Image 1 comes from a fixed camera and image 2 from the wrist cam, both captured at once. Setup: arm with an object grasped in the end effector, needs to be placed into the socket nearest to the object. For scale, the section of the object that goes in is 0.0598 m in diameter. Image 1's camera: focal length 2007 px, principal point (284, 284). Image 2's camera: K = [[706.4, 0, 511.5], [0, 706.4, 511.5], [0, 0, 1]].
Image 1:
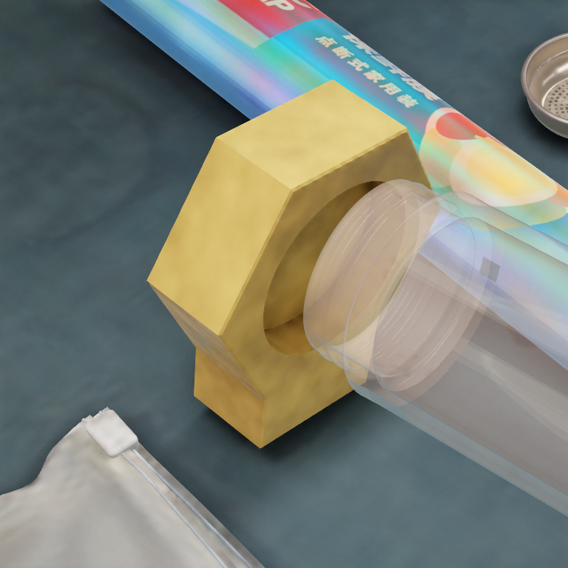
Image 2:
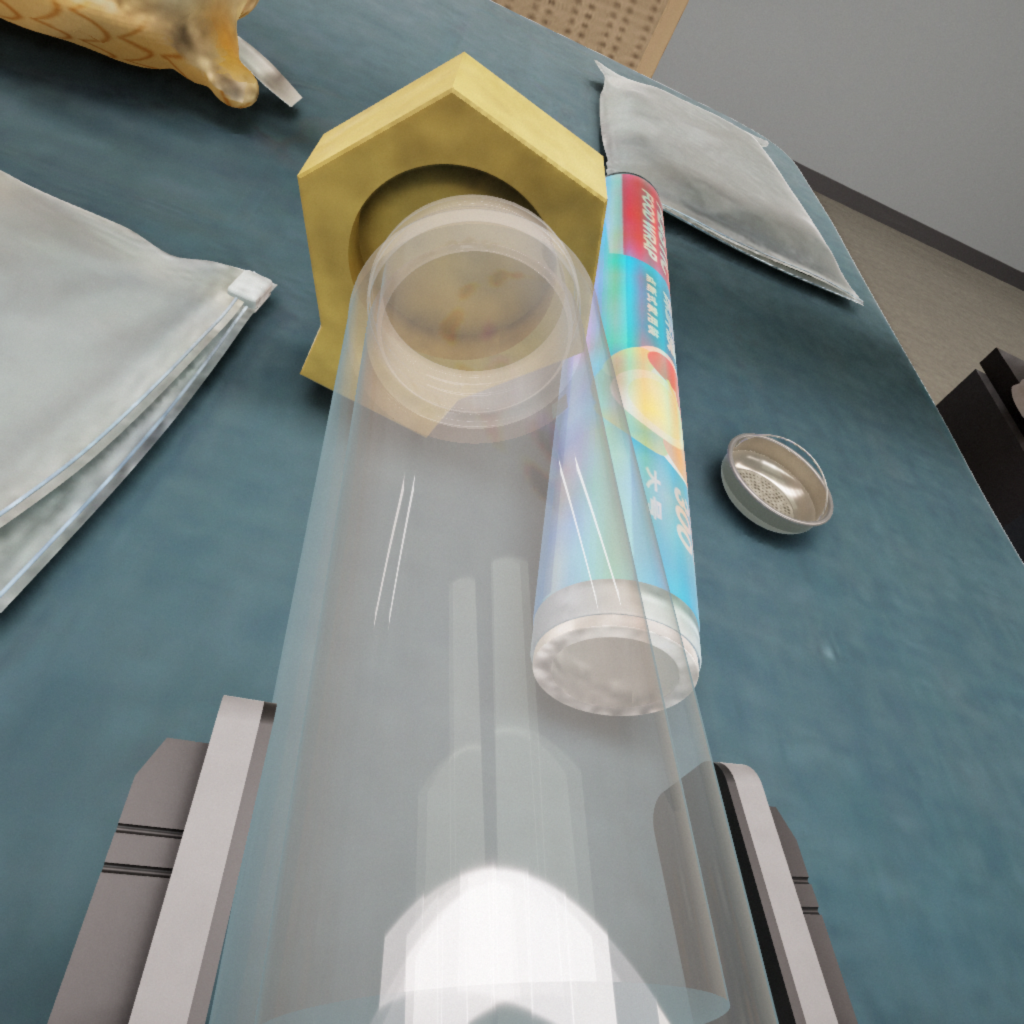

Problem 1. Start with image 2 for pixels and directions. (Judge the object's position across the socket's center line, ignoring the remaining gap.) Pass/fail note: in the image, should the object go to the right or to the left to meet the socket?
To the left
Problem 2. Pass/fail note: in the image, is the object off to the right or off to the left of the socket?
Off to the right
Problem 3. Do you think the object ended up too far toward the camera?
No
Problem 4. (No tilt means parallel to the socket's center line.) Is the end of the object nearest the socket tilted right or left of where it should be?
left
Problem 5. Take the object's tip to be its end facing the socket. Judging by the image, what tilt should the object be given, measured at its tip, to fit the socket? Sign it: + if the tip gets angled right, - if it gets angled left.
5.6°
